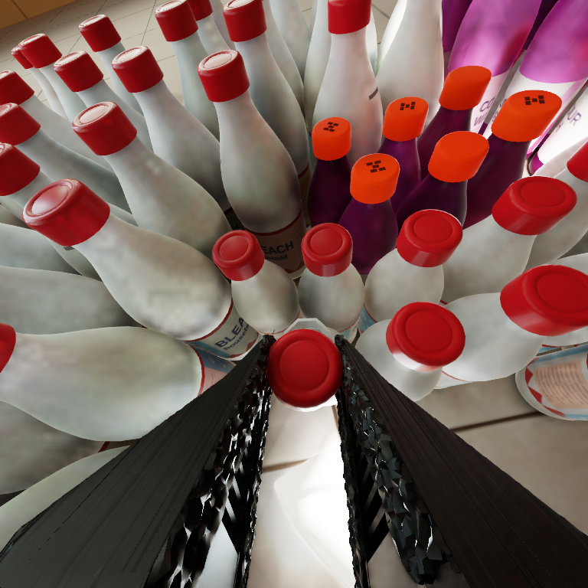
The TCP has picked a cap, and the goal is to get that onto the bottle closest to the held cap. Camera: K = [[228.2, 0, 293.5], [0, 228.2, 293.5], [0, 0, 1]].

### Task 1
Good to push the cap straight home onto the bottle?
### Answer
No. Swing the cap's top 8.3° left and 3.9° toward the bottom of the picture, pivoting on its lower end. Move the cap 1 mm right and 14 mm toward the top of the picture. Then push it straight on.
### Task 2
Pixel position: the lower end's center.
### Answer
[304, 372]
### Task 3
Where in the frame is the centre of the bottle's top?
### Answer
[306, 341]
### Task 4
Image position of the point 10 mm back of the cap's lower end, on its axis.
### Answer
[304, 366]
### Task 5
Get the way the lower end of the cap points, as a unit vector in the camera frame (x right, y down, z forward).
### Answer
[0.03, 0.50, 0.86]
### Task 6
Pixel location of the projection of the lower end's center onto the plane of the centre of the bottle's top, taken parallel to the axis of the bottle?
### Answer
[305, 373]
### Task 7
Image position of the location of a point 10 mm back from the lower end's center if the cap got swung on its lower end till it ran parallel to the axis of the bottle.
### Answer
[300, 368]
